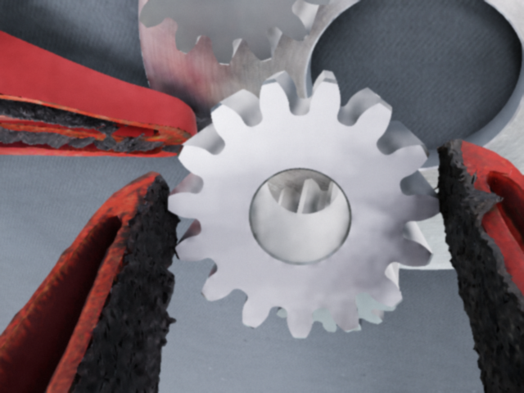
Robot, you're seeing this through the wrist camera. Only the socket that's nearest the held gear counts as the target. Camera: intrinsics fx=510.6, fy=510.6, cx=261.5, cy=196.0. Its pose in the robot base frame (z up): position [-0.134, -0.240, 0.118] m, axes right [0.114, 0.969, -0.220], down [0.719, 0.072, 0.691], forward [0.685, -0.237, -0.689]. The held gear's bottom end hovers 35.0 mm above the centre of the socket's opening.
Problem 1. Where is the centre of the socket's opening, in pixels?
x=409, y=90
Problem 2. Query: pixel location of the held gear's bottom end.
x=304, y=177
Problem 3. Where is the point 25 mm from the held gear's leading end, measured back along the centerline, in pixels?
x=299, y=217
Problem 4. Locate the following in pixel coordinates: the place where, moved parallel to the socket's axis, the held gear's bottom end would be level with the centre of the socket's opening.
x=327, y=83
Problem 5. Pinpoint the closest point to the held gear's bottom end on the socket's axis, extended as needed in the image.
x=405, y=189
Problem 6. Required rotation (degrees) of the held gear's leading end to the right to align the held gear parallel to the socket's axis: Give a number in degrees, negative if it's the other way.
6
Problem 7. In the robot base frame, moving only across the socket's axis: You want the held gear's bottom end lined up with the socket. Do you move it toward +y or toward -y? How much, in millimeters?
+y, 20 mm
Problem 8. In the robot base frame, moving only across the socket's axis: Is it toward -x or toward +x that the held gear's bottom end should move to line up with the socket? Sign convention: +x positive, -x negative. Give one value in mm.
1
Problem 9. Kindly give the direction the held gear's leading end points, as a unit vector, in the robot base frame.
[0.46, -0.14, -0.87]
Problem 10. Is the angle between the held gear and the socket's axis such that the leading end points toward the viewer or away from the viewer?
away
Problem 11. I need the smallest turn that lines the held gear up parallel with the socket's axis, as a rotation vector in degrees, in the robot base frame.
[9, 28, 0]
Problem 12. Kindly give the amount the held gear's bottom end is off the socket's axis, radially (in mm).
20 mm
